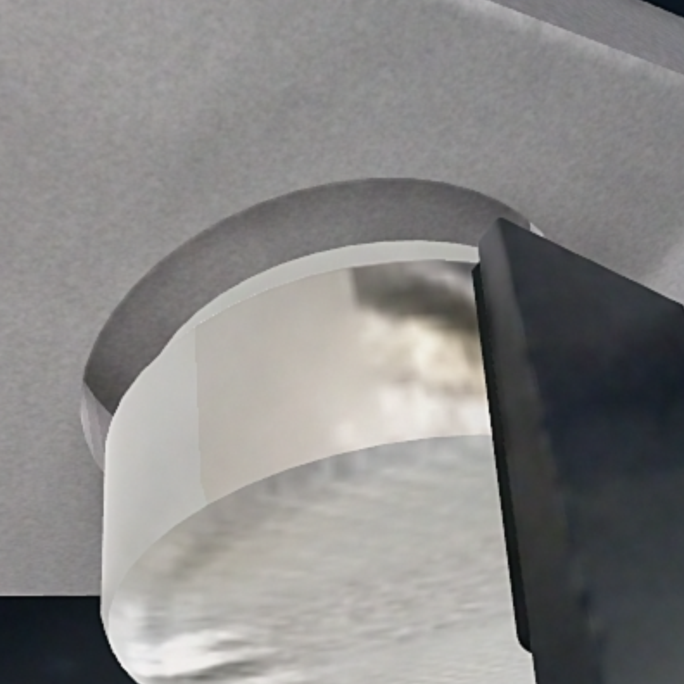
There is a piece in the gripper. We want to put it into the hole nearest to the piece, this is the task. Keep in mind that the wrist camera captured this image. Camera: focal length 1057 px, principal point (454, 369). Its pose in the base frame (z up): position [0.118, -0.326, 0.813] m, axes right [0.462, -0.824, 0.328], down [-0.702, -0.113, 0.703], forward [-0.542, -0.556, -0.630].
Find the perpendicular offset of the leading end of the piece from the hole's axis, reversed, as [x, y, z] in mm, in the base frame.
[-6.4, -0.2, 0.0]
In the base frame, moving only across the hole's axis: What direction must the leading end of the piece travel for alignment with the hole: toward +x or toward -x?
-x
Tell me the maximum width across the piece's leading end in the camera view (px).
466 px
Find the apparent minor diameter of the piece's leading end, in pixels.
284 px
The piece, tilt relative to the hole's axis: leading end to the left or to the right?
Right
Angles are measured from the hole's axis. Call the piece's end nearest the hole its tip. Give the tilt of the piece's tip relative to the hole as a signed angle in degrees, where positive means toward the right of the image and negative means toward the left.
+10°
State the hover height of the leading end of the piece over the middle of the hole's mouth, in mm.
11.3 mm
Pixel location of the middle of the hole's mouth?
(342, 383)
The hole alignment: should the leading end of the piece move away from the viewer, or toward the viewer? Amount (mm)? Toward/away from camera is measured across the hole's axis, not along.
Away, 5.2 mm
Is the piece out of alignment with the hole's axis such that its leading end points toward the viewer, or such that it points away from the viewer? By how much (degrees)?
Toward, 1 degree
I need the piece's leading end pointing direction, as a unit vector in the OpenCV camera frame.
[-0.17, -0.76, 0.62]
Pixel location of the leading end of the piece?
(382, 409)
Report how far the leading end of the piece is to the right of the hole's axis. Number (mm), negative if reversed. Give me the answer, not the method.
3.9
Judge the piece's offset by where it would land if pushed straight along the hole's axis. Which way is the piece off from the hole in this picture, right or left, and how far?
Right, 3.9 mm
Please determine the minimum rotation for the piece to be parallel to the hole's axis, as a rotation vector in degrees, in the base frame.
[7, 7, 0]
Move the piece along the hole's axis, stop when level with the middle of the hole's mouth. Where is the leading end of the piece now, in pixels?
(359, 351)
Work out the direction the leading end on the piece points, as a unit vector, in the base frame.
[0.12, -0.12, -0.99]
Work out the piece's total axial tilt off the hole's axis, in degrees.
10 degrees
